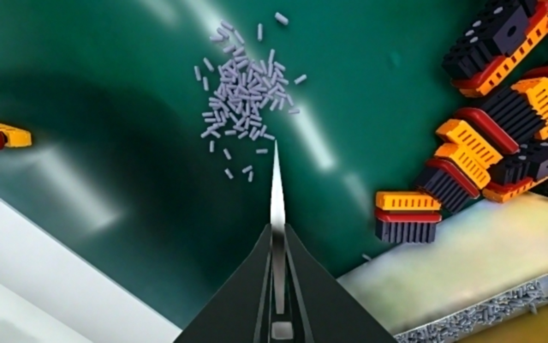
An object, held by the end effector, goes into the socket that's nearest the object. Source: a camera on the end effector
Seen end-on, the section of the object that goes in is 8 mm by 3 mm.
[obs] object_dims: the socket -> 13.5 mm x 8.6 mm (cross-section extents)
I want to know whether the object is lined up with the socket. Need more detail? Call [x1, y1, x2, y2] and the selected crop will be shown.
[220, 243, 320, 343]
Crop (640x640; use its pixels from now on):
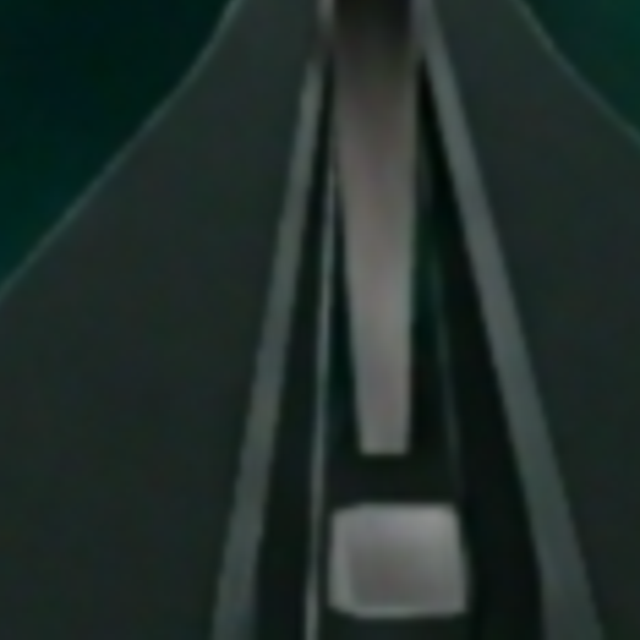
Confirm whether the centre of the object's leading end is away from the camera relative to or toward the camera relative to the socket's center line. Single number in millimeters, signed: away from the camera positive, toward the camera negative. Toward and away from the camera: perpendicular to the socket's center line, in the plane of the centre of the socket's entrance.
+9
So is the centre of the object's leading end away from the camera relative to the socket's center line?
Yes
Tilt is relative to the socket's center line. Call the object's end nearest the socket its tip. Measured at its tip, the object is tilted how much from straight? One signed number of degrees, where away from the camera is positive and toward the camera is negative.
-5°
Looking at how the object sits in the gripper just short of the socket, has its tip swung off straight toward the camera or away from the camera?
Its tip has swung 5° toward the camera.
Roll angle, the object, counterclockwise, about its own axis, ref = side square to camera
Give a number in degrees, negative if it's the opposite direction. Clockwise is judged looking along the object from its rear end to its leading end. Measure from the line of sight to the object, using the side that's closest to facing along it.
0
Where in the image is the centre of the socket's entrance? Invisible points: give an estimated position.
(404, 557)
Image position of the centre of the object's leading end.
(383, 447)
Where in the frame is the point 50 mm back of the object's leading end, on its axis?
(373, 49)
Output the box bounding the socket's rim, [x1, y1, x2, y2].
[338, 510, 471, 608]
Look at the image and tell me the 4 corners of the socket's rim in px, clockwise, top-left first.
(342, 511), (465, 510), (471, 607), (338, 608)
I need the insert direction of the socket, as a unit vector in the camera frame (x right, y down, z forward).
[0.09, 0.96, 0.26]
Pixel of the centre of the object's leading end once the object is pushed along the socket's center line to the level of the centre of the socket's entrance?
(385, 468)
